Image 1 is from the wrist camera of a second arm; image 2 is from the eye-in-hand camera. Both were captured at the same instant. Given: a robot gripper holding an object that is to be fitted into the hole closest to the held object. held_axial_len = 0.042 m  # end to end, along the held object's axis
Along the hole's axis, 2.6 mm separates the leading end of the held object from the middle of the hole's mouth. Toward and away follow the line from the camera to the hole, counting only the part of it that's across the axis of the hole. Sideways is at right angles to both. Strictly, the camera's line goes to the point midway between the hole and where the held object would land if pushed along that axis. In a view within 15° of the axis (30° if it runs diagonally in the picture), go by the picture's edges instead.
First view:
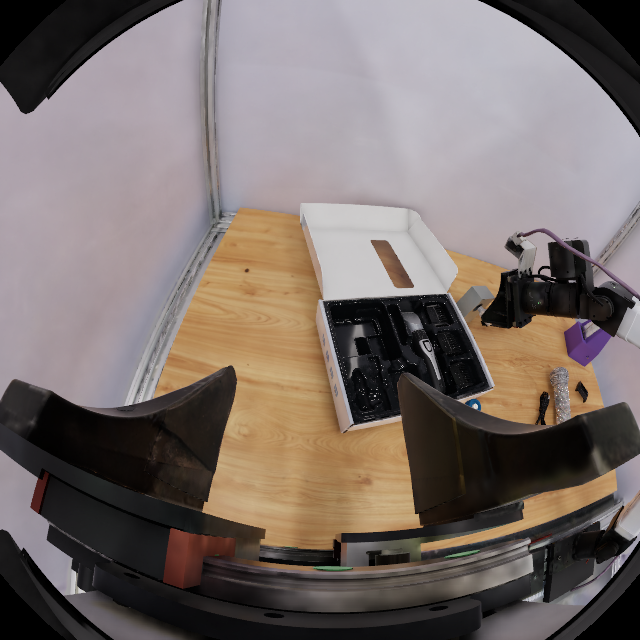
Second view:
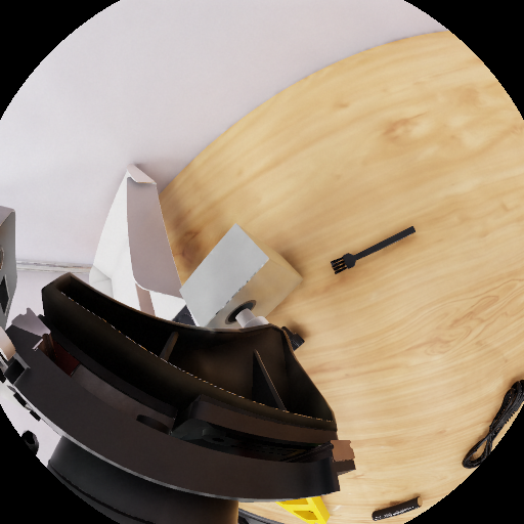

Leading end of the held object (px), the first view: (479, 307)
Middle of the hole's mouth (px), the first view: (477, 307)
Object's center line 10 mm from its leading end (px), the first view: (482, 311)
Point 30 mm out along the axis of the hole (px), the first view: (485, 319)
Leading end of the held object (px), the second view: (242, 314)
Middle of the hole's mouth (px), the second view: (240, 312)
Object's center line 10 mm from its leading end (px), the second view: (250, 324)
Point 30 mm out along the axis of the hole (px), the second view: (265, 345)
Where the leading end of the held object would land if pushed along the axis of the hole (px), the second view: (240, 311)
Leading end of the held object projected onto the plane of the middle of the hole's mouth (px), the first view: (478, 306)
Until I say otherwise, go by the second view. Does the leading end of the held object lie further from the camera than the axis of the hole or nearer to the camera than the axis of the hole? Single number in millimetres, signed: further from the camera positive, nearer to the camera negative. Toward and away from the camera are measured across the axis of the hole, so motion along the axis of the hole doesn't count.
-3
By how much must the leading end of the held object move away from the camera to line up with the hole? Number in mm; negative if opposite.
3
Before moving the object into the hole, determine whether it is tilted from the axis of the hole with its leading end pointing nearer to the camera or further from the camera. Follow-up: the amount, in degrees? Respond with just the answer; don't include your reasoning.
3° further
